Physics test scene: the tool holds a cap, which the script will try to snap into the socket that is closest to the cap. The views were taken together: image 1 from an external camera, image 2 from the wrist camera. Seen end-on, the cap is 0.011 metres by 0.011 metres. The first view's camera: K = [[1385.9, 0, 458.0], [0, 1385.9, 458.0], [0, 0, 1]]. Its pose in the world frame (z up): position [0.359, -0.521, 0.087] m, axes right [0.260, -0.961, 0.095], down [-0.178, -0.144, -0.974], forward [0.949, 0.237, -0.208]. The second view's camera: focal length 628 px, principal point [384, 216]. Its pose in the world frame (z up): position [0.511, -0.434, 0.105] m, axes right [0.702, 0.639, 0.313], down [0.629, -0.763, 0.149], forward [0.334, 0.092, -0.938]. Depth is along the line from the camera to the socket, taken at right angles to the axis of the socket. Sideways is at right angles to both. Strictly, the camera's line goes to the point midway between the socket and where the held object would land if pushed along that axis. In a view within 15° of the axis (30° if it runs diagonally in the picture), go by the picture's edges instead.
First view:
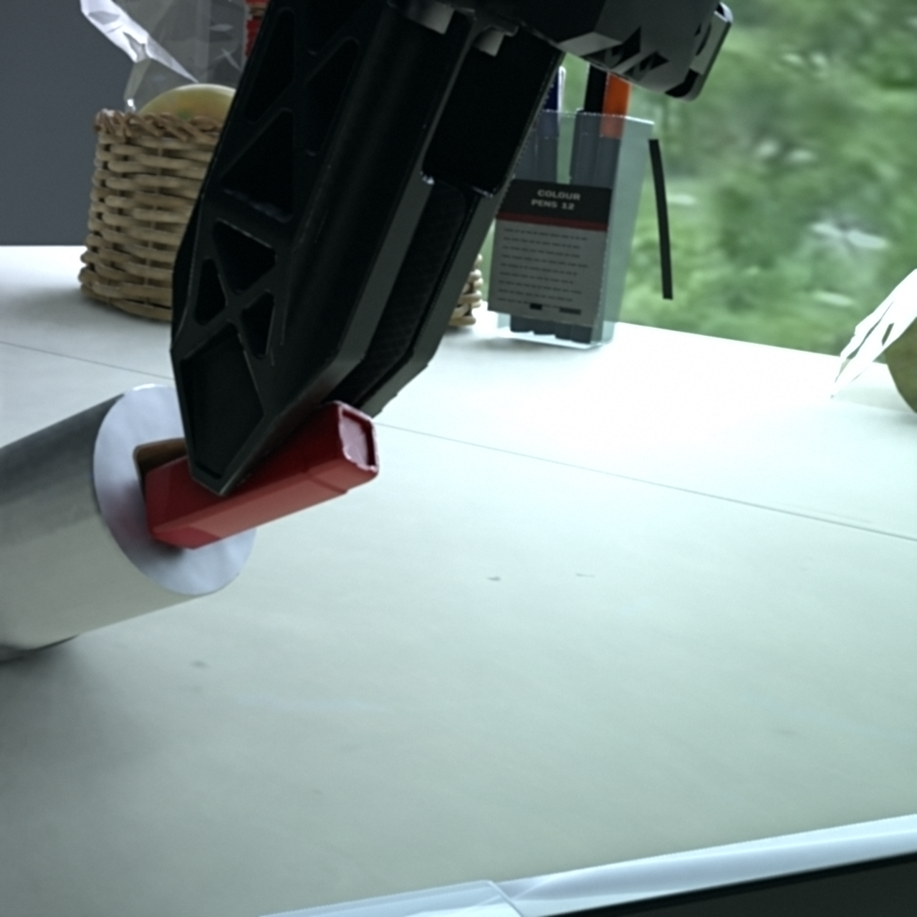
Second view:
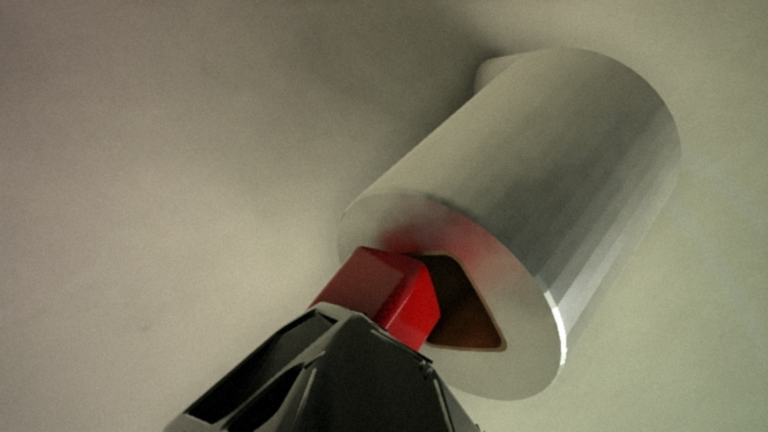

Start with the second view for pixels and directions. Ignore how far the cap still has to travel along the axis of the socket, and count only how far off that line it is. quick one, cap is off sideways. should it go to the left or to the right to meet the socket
to the right

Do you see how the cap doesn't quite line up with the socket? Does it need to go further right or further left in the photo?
It needs to go further right.

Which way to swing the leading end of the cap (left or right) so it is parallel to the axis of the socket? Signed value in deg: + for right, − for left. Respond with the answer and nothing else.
6

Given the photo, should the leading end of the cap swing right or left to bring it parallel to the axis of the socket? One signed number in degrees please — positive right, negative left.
6

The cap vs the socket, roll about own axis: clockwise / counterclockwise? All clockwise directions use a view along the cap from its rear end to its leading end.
clockwise

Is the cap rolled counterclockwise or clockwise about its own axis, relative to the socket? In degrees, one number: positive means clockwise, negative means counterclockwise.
22

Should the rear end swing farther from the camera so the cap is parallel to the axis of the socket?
no

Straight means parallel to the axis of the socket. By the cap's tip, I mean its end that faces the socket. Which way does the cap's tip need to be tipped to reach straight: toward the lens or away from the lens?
Away from the lens, by 2°.
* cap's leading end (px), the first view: [170, 511]
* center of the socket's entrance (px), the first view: [180, 488]
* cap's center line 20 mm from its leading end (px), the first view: [274, 471]
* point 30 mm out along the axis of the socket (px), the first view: [325, 434]
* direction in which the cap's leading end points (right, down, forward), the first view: [-0.84, 0.31, 0.45]
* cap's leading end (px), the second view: [398, 281]
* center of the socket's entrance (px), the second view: [438, 303]
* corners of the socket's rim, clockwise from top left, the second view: [373, 259], [454, 252], [508, 350], [424, 345]
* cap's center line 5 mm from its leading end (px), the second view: [378, 309]
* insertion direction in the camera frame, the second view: [0.59, -0.55, 0.59]
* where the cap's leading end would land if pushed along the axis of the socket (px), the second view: [404, 275]
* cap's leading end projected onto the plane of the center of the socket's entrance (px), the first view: [165, 513]
